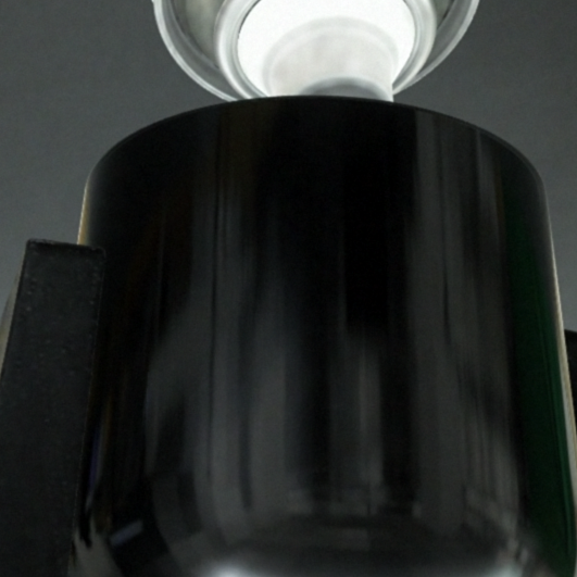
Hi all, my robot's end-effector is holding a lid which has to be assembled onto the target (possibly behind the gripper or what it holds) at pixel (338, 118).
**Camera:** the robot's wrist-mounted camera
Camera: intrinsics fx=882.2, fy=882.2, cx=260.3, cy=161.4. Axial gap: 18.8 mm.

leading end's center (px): (312, 216)
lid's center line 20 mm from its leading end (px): (310, 386)
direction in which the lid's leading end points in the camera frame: [0.04, -0.88, 0.48]
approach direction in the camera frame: [-0.07, -0.76, 0.65]
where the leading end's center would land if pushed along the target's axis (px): (297, 103)
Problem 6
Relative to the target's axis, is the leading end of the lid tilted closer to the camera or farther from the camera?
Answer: closer
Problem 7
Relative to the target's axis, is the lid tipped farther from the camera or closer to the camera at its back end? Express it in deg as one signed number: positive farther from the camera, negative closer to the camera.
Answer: 11
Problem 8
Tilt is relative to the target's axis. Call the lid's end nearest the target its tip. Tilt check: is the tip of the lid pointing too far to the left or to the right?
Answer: right
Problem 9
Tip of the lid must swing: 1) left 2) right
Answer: 1
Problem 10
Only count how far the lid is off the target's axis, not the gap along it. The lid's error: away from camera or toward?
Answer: Toward the camera.
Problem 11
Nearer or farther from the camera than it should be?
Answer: nearer
